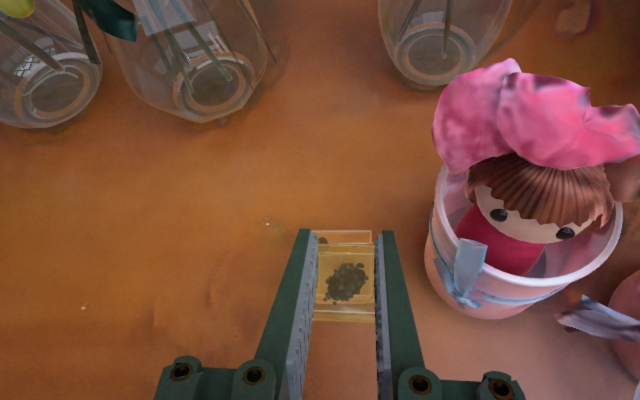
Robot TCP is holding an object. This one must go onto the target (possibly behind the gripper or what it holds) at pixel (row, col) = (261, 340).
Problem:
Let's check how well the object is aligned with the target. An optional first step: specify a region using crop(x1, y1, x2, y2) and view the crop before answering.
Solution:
crop(250, 180, 470, 400)
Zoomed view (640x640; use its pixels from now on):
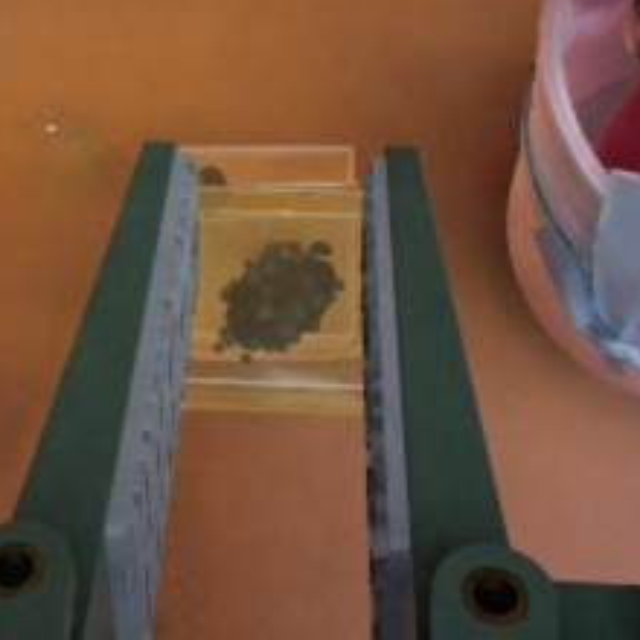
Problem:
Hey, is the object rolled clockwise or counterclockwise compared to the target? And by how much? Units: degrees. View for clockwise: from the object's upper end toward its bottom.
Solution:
0 deg
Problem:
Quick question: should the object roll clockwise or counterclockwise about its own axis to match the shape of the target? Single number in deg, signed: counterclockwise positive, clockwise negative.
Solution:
0
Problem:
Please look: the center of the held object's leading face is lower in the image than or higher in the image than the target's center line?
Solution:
lower
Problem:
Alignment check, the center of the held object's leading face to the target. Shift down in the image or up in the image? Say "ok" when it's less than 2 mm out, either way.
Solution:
up
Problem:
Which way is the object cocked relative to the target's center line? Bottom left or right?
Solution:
left
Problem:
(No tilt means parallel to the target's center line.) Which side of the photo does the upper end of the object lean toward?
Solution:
The right.
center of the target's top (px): (262, 238)
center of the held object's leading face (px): (280, 309)
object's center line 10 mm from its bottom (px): (278, 293)
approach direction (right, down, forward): [0.13, 0.40, 0.91]
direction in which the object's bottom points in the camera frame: [0.08, 0.42, 0.90]
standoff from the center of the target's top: 0.002 m
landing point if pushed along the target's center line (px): (281, 312)
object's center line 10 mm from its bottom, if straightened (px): (274, 294)
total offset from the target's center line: 0.012 m
